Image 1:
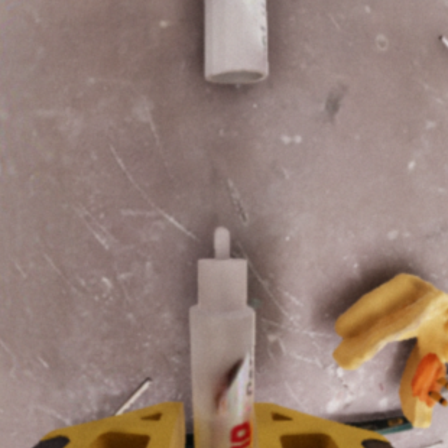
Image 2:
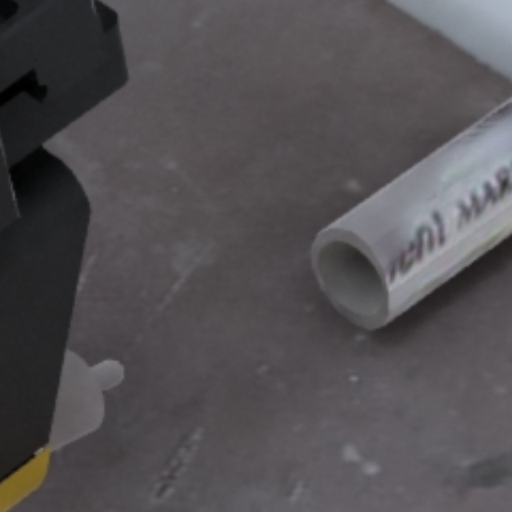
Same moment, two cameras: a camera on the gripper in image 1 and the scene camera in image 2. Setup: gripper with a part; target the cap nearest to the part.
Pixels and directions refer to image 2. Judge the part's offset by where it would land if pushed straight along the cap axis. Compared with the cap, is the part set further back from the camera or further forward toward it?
Further forward

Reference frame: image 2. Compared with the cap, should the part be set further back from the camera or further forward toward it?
Further back

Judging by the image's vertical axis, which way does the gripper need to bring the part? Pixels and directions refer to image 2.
Down

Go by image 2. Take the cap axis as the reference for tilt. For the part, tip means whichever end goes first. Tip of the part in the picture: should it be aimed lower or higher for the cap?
higher

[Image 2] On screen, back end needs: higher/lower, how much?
Lower, 8°

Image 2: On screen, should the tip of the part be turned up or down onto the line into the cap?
up

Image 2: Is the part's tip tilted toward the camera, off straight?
No.

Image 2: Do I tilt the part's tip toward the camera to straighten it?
Yes.

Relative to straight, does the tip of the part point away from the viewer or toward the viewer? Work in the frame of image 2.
away
